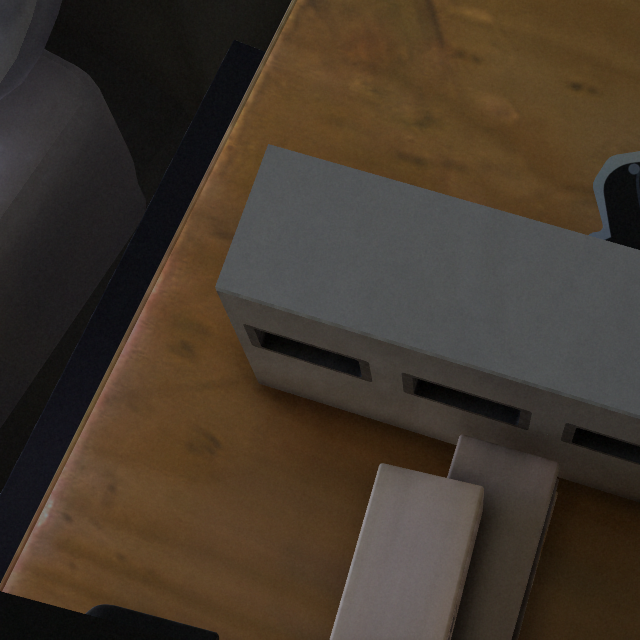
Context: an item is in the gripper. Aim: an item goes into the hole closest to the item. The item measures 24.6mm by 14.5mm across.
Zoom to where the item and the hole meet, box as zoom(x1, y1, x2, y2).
zoom(250, 250, 640, 640)
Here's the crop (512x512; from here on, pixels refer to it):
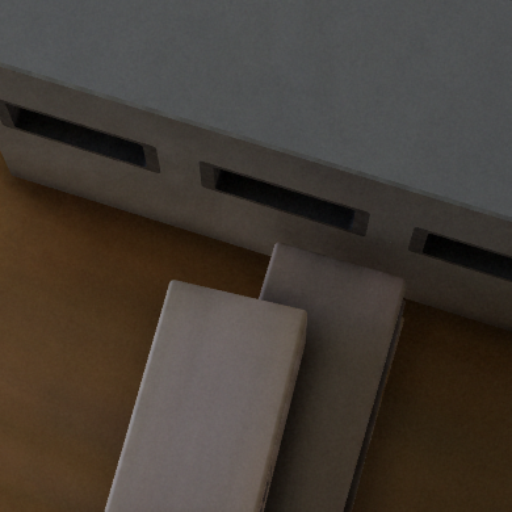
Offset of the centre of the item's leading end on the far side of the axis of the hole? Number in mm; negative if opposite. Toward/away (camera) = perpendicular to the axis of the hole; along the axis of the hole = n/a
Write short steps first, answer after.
Leading end at (239, 309), hole at (283, 199)
Gap along the axis ≈ 21.2 mm
Pushed straight in, it lands at (274, 198)
Its miss has a component of 1.5 px farther from the camera
Scale that way ≈ 1.3 px/mm
Offset = 1.5 / 1.3 = 1.2 mm
=> 1.2
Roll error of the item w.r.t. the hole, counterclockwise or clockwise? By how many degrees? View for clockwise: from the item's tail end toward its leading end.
3° counterclockwise
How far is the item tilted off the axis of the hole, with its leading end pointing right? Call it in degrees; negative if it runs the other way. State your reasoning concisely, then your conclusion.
Leading end at (239, 309)
30 mm back along its center line: (196, 468)
If it were straight, that would be at (186, 472)
The difference has a component of 8.6 px right
At about 5.88 px/mm, that's 8.6 / 5.88 = 1.5 mm
Its tail end leans asin(1.5 / 30) = 3° that way, so its leading end points left
=> -3
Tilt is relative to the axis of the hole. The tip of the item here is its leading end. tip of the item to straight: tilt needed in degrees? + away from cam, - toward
-12°
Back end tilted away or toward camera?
toward
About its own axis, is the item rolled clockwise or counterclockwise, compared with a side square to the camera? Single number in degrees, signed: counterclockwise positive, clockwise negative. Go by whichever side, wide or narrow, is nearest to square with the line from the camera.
6
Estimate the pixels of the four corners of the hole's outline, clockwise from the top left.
(213, 166), (355, 210), (351, 231), (215, 188)
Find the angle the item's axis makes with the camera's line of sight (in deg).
68
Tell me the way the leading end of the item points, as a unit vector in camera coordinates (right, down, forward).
[0.27, -0.85, 0.45]
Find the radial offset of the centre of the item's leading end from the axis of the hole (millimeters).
1.9
